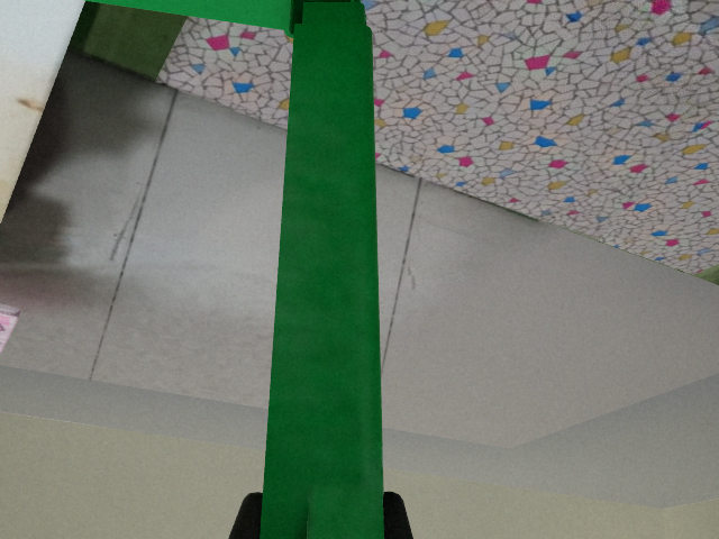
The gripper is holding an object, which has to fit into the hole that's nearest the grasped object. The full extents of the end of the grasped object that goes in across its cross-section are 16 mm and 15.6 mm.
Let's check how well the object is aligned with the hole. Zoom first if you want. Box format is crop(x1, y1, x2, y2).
crop(220, 0, 510, 290)
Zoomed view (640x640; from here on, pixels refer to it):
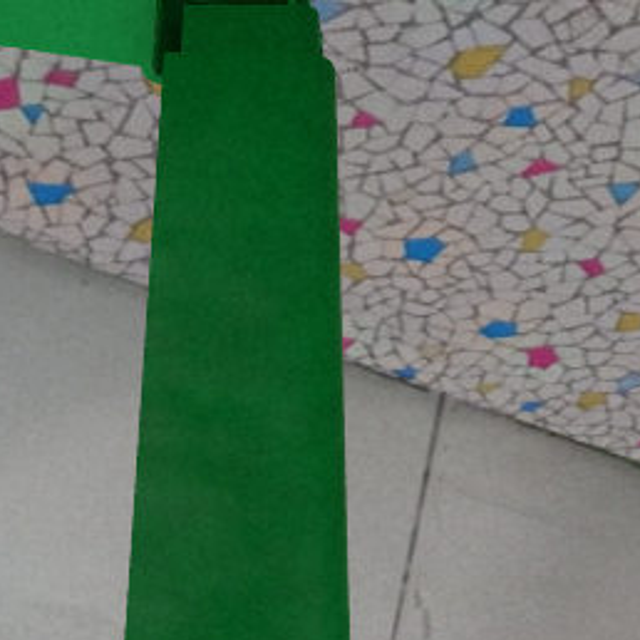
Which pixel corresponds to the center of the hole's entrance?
(222, 37)
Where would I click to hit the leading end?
(253, 60)
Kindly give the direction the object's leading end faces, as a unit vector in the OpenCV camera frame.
[-0.01, -0.81, 0.58]
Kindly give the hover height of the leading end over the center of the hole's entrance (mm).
3 mm
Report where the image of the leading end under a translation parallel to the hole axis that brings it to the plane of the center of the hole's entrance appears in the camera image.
(255, 41)
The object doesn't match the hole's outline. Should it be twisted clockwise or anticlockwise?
clockwise
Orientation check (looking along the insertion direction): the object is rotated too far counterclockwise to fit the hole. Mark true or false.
True
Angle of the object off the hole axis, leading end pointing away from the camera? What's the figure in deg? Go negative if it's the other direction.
+10
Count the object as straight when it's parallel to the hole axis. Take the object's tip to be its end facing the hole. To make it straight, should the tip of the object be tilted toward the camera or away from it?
The tip should be tilted 10° toward the camera.
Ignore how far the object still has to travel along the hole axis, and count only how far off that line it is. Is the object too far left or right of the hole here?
right
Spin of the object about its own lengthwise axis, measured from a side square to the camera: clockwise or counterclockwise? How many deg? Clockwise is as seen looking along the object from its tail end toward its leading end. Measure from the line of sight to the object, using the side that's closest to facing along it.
Counterclockwise, 2 deg
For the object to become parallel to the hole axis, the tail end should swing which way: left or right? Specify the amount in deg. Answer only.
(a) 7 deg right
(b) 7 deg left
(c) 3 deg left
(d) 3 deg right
c
